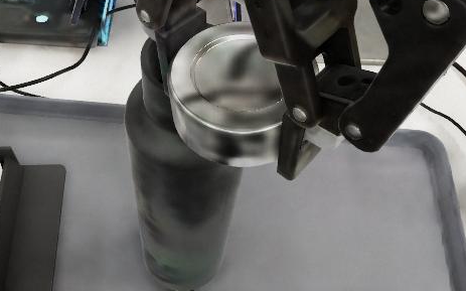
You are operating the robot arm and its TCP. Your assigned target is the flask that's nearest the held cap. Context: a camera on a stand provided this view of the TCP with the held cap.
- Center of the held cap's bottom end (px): (243, 108)
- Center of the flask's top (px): (192, 57)
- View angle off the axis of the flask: 42°
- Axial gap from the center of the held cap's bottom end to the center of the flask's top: 14.5 mm
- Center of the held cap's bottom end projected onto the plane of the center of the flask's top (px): (239, 128)
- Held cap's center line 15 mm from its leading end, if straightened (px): (247, 85)
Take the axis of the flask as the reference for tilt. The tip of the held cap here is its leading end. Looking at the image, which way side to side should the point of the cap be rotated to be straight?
Left
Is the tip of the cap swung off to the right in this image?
Yes.
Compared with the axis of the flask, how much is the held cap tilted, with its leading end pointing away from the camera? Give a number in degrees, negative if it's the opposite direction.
-2
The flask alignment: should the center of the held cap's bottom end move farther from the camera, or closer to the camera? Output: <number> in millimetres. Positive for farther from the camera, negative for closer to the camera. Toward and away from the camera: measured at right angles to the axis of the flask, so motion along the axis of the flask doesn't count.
+38.4
